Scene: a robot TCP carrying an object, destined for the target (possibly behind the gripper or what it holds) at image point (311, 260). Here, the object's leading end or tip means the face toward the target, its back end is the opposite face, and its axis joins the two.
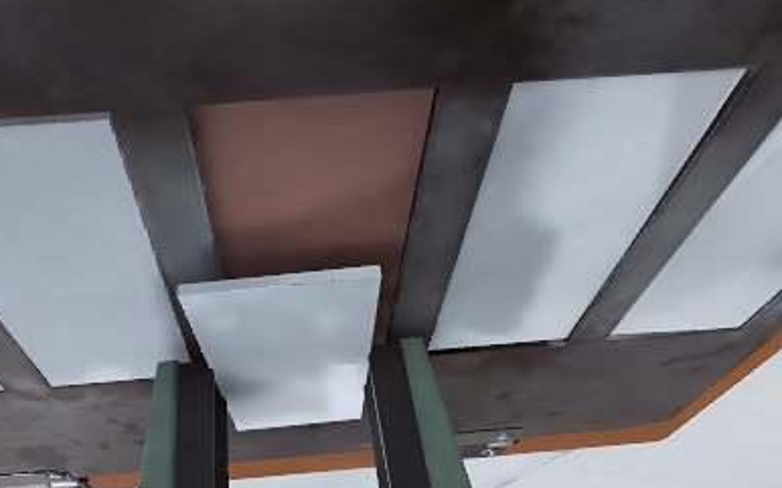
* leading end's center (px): (291, 363)
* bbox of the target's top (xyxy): [183, 78, 437, 365]
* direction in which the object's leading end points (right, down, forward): [-0.09, -0.85, 0.52]
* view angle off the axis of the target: 51 degrees
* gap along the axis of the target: 6 mm
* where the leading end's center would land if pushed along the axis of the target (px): (289, 341)
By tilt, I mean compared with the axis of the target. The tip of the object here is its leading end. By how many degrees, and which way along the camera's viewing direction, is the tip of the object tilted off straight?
5° toward the camera
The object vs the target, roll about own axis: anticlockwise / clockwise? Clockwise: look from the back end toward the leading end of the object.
anticlockwise
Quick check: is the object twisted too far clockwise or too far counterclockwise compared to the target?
counterclockwise
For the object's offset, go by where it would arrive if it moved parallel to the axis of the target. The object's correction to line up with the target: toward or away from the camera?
Toward
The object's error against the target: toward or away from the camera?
Away
